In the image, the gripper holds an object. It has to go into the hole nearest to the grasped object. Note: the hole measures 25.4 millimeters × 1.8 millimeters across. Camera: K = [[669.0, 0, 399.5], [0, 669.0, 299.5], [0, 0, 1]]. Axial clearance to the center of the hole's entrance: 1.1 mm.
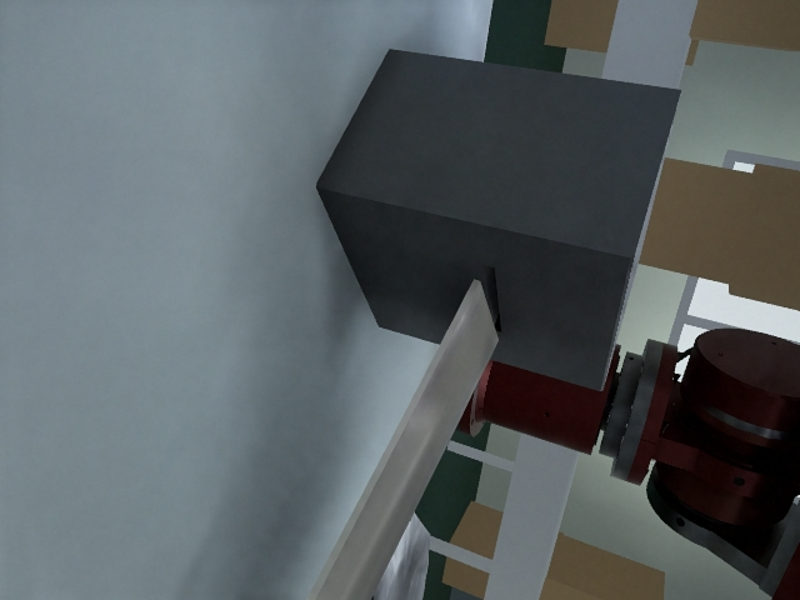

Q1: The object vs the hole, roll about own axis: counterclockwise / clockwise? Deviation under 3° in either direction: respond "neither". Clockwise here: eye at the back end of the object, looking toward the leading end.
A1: counterclockwise
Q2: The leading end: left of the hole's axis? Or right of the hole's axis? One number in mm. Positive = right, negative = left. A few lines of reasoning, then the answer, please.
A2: Leading end at [488, 309], hole at [493, 301]
Gap along the axis ≈ 1.1 mm
Pushed straight in, it lands at [490, 304]
Its miss has a component of 1.8 px left
Scale that way ≈ 5.3 px/mm
Offset = 1.8 / 5.3 = 0.3 mm
Answer: -0.3
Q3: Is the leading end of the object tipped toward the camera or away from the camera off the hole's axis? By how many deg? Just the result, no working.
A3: toward, 1°
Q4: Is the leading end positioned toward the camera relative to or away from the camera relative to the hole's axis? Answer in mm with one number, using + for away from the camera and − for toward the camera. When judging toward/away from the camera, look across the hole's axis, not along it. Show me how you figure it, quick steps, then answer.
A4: Leading end at [488, 309], hole at [493, 301]
Gap along the axis ≈ 1.1 mm
Pushed straight in, it lands at [490, 304]
Its miss has a component of 4.1 px away from the camera
Scale that way ≈ 2.29 px/mm
Offset = 4.1 / 2.29 = 1.8 mm
Answer: 1.8
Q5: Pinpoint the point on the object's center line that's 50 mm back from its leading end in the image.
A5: [363, 559]
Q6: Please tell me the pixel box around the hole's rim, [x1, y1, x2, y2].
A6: [484, 265, 501, 332]
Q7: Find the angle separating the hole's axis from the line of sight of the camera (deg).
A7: 64°
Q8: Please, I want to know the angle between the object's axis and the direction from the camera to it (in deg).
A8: 66°
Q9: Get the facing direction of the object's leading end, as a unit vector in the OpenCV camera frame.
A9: [0.46, -0.81, 0.37]
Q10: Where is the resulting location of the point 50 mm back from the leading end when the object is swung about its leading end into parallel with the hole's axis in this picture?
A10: [390, 572]
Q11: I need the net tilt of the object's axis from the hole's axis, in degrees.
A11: 6°
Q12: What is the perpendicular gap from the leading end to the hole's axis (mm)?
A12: 1.8 mm
